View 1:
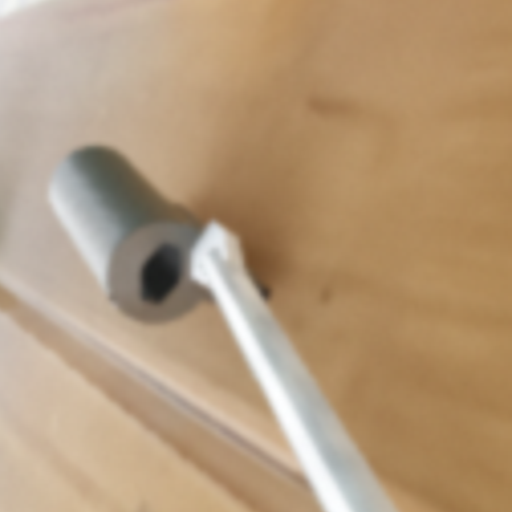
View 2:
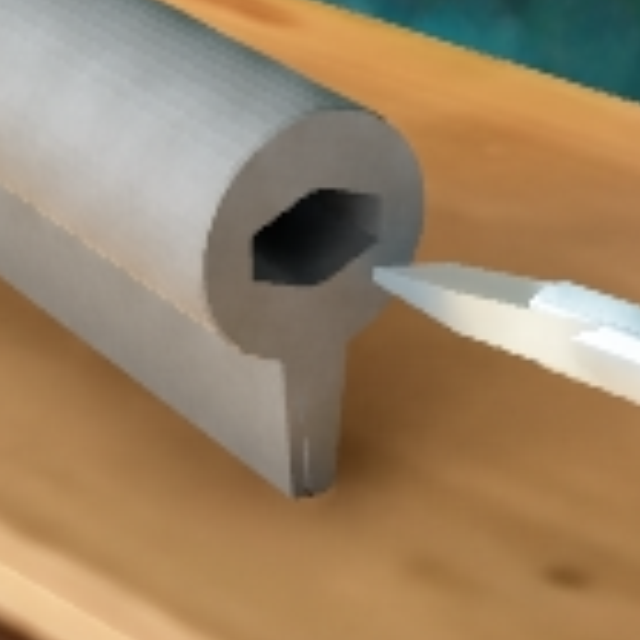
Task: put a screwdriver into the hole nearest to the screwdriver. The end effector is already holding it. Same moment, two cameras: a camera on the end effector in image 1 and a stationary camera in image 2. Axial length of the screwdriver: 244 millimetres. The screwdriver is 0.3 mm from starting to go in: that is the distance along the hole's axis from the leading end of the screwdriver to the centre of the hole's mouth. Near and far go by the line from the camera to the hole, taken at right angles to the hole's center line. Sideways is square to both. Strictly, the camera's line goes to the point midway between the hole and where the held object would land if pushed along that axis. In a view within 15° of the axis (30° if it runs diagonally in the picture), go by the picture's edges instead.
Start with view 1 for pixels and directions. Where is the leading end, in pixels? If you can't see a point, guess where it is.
(203, 238)
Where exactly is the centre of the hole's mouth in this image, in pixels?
(161, 273)
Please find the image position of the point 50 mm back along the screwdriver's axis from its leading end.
(260, 336)
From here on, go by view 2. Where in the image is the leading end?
(412, 271)
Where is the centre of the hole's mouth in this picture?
(316, 238)
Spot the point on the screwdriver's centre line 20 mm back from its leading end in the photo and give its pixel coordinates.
(593, 337)
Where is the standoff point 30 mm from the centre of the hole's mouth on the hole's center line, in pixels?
(599, 410)
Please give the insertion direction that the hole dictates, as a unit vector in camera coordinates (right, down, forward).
[-0.47, -0.36, 0.81]
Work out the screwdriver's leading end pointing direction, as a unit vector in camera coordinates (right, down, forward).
[-0.44, -0.22, 0.87]
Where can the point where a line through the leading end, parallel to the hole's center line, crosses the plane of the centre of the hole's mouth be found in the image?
(409, 270)
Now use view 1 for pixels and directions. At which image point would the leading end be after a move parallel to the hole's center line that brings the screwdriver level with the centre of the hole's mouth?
(203, 237)
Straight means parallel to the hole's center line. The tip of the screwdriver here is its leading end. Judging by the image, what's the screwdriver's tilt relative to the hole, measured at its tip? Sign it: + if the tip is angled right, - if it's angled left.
9°
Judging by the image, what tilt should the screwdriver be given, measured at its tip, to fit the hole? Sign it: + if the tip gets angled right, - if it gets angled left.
-9°
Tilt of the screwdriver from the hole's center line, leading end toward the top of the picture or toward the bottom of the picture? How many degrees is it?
Down, 3°
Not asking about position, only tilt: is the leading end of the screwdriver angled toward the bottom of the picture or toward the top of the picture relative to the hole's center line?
Down
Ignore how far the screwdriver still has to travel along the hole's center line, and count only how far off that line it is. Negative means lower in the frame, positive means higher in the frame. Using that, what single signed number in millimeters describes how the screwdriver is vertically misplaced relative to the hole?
+6.1 mm
